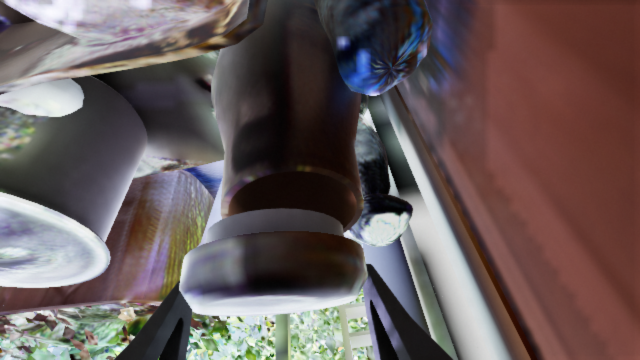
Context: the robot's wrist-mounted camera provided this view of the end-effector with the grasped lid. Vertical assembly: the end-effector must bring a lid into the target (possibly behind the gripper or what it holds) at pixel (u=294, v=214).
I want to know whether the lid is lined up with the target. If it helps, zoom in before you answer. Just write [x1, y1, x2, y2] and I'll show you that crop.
[140, 70, 430, 360]
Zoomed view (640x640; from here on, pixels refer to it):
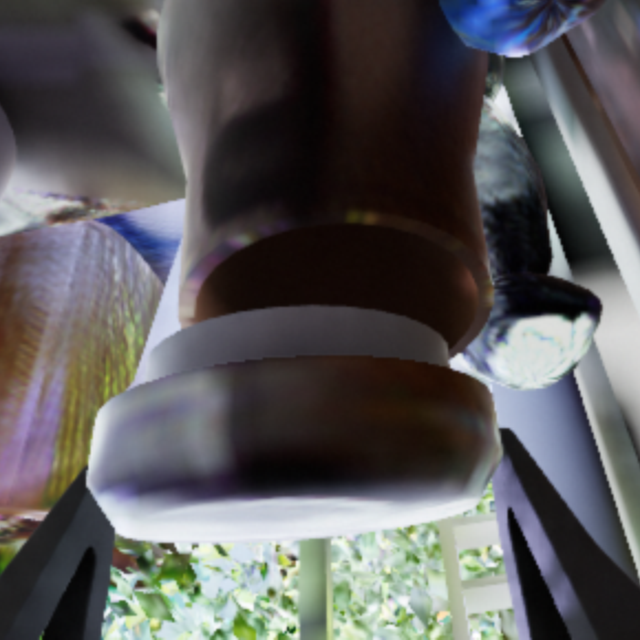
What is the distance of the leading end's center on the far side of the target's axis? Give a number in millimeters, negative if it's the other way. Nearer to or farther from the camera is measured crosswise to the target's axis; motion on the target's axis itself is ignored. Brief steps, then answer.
Leading end at [303, 367], target at [340, 318]
Gap along the axis ≈ 18.9 mm
Pushed straight in, it lands at [302, 299]
Its miss has a component of 20.7 px nearer to the camera
Scale that way ≈ 2.31 px/mm
Offset = 20.7 / 2.31 = 9.0 mm
=> -9.0
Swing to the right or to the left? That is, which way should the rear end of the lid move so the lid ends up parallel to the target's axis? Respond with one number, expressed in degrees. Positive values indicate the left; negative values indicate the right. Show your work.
Leading end at [303, 367]
30 mm back along its center line: [305, 509]
If it were straight, that would be at [303, 502]
The difference has a component of 0.9 px to the right
At about 5.11 px/mm, that's 0.9 / 5.11 = 0.2 mm
Its rear end leans asin(0.2 / 30) = 0° that way
=> 0
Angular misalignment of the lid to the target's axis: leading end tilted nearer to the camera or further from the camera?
nearer
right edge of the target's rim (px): [477, 312]
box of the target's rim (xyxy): [196, 223, 477, 386]
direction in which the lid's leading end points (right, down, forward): [-0.09, -0.86, 0.50]
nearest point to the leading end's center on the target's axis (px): [343, 384]
